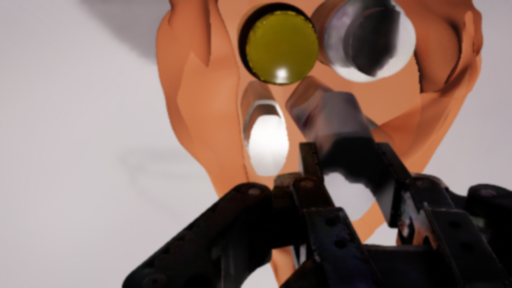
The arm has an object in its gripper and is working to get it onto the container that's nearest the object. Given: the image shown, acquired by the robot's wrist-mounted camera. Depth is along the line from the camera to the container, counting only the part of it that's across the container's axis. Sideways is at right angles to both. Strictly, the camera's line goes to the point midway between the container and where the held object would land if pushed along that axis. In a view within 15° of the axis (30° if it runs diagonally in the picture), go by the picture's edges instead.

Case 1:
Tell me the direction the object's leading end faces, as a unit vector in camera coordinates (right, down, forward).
[0.04, -0.51, 0.86]
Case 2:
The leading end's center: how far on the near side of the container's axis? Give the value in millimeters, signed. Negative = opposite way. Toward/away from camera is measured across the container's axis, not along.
3.5
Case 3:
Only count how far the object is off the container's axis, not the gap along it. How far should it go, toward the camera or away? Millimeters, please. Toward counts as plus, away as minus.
-3.5 mm
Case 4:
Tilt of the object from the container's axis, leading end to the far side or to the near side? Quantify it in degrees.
Near side, 6°
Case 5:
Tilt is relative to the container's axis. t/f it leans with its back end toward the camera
false
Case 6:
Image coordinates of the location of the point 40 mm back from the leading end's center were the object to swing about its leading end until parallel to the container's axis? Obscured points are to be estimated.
(357, 161)
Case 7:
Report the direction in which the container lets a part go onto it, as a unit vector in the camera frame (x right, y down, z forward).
[-0.06, -0.35, 0.93]
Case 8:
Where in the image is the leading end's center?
(334, 131)
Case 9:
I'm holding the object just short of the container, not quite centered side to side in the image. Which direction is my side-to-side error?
Rightward.
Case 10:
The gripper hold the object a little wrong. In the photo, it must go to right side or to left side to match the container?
Left side
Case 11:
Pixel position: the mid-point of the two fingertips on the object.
(341, 162)
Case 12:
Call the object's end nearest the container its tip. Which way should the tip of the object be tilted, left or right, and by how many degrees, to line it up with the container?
Left, 10 degrees
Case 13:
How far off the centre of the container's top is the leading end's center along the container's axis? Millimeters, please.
30.6 mm
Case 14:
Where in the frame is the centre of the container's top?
(268, 146)
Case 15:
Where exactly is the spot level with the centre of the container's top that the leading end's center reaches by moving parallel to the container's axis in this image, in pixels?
(321, 115)
